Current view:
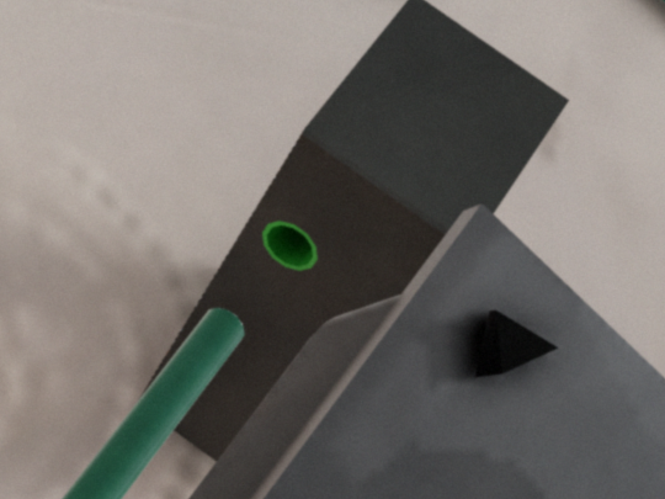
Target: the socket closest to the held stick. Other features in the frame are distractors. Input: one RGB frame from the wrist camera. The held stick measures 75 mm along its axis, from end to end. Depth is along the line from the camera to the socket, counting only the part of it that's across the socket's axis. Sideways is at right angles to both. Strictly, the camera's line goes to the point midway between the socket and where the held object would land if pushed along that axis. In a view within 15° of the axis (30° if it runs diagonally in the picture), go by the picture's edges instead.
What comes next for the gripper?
Shift the held stick 2.4 mm to the far side. Then guide it straight in.
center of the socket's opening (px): (289, 246)
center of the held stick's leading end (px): (226, 322)
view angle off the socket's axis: 49°
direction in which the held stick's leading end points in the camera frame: [0.52, -0.63, 0.58]

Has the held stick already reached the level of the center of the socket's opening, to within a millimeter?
no
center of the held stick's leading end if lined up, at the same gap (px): (221, 335)
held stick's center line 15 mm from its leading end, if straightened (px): (160, 409)
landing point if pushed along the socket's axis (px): (295, 233)
